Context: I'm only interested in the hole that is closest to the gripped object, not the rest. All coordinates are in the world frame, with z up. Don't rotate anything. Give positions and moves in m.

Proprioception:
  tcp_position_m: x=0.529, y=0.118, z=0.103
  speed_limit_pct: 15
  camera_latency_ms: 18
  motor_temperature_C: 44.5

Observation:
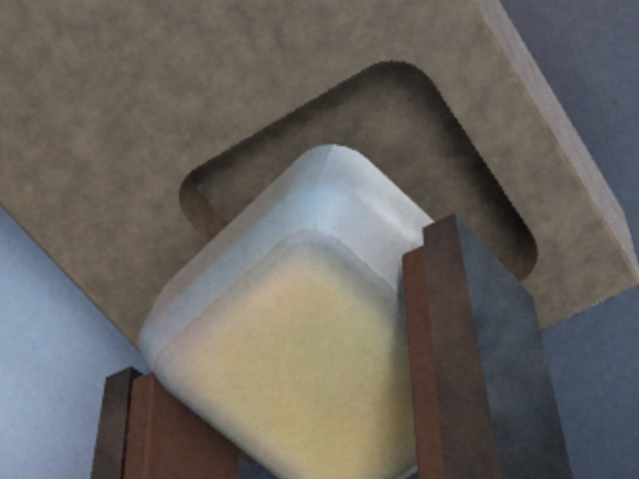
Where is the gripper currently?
x=0.529, y=0.118, z=0.103
